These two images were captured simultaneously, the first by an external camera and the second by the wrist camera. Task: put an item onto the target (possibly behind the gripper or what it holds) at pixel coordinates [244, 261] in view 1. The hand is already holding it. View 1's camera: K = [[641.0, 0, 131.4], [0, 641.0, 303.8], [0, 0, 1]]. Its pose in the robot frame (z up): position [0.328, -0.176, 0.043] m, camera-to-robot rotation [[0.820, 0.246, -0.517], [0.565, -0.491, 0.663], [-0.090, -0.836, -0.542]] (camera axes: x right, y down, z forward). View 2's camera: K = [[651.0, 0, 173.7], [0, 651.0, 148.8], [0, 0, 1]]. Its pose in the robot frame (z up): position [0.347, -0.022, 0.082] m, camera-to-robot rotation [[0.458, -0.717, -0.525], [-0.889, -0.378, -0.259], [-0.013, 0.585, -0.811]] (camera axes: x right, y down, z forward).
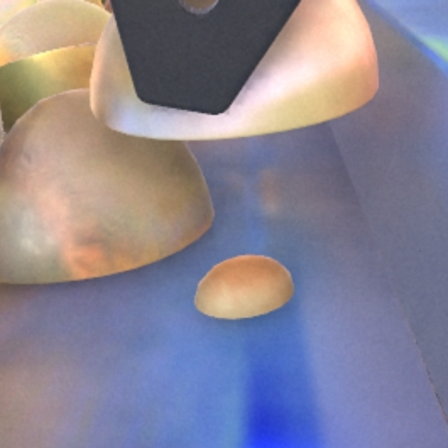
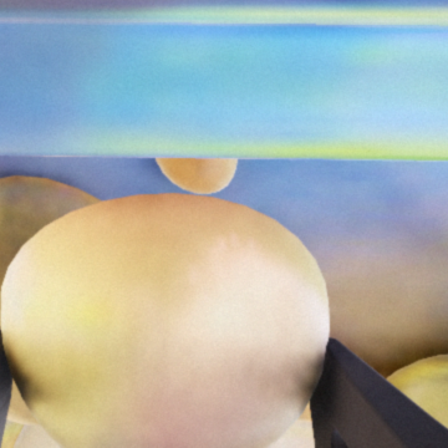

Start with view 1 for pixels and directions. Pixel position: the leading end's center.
[227, 93]
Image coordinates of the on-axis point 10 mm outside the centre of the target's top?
[245, 221]
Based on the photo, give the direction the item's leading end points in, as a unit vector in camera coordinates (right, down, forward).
[0.12, 0.83, 0.54]
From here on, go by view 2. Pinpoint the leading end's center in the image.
[166, 313]
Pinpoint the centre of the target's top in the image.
[194, 171]
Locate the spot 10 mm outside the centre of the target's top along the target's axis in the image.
[195, 201]
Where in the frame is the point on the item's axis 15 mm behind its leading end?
[164, 391]
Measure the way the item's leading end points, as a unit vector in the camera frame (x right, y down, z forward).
[0.01, -0.61, 0.79]
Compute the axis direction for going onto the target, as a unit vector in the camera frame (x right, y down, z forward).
[0.01, -0.59, 0.81]
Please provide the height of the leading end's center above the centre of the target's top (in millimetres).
35.6
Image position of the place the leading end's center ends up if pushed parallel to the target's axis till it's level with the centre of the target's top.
[170, 183]
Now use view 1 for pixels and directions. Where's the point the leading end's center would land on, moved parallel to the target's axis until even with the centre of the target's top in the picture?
[229, 250]
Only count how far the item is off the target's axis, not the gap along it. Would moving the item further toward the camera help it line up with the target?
Yes
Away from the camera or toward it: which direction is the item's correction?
Toward the camera.
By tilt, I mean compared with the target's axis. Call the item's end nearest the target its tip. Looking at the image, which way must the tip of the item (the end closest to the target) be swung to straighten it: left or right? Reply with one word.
left
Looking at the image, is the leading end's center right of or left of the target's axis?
left
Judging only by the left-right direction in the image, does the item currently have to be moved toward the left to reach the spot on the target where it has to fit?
No
